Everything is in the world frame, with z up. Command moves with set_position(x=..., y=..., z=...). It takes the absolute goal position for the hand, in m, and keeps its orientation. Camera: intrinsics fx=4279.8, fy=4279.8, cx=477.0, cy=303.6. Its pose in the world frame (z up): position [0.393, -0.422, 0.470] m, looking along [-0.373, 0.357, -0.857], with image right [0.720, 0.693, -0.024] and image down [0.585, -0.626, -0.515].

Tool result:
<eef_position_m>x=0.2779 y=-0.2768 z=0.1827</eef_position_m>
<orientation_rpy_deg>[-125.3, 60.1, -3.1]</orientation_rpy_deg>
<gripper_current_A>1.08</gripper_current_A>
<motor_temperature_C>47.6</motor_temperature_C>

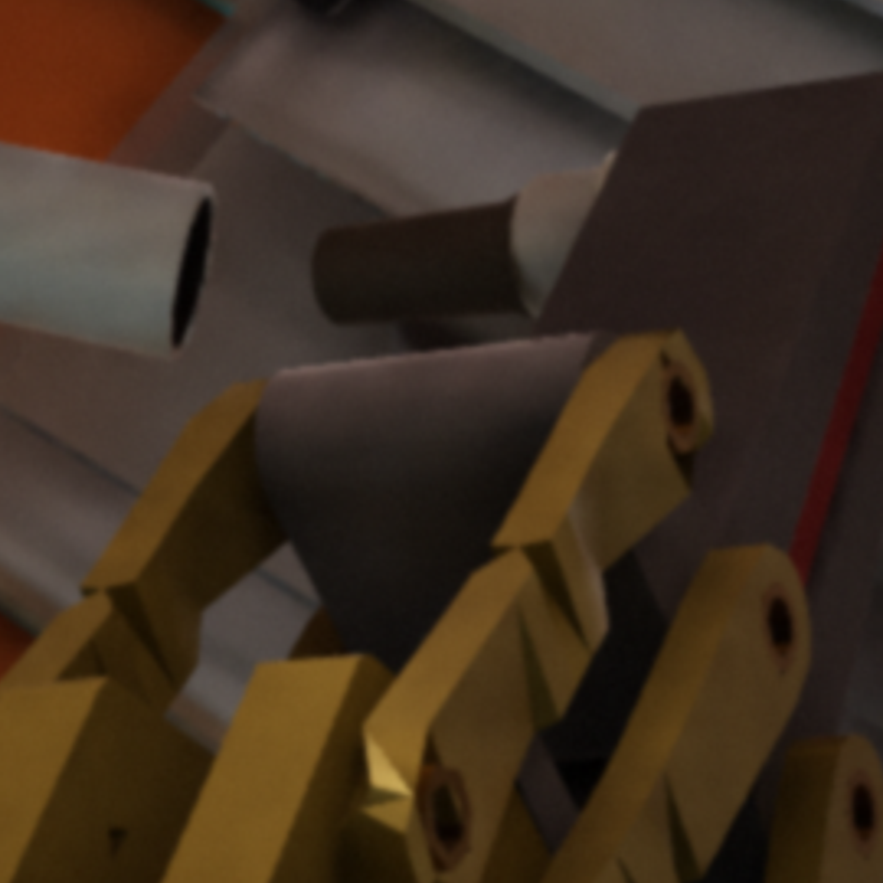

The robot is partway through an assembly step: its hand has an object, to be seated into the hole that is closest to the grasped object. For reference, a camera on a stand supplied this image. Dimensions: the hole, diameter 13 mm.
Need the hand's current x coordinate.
0.2779 m
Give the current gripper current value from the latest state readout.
1.08 A
